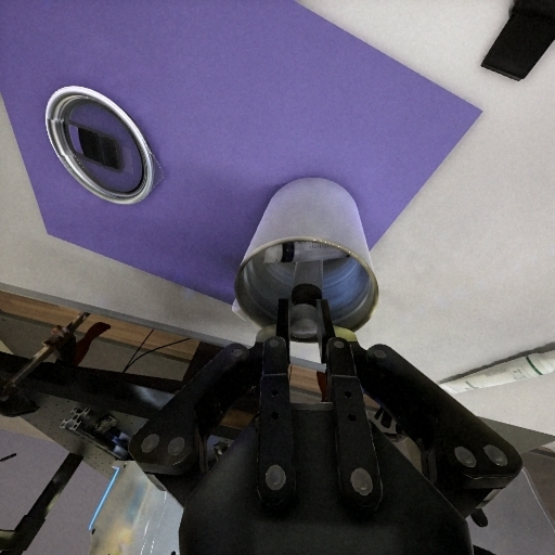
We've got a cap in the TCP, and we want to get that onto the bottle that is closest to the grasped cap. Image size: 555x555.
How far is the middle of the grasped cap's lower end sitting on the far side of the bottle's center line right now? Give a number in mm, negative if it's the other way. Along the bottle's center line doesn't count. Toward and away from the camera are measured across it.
0.8
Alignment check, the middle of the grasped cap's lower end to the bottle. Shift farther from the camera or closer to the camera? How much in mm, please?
0.8 mm closer
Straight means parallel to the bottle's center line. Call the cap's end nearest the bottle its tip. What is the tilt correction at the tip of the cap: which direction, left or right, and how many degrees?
Right, 6°
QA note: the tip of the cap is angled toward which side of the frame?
Left
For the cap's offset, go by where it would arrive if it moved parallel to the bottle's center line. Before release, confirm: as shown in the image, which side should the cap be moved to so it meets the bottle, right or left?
Right
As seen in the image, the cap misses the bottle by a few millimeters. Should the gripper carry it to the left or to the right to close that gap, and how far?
To the right, 1.5 mm
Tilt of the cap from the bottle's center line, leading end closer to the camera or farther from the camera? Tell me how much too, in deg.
0 deg
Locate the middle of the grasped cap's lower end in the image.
(303, 314)
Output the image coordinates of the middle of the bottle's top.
(305, 308)
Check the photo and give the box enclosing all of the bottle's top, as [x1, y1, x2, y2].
[294, 300, 316, 316]
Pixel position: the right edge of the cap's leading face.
(318, 314)
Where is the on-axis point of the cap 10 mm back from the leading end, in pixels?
(303, 325)
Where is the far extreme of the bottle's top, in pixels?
(304, 316)
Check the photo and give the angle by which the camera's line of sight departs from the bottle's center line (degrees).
46
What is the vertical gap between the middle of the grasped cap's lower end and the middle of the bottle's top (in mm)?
4.8
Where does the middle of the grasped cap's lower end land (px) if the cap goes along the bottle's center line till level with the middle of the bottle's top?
(303, 309)
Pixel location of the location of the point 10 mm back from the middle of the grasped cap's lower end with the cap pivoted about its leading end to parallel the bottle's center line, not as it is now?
(302, 324)
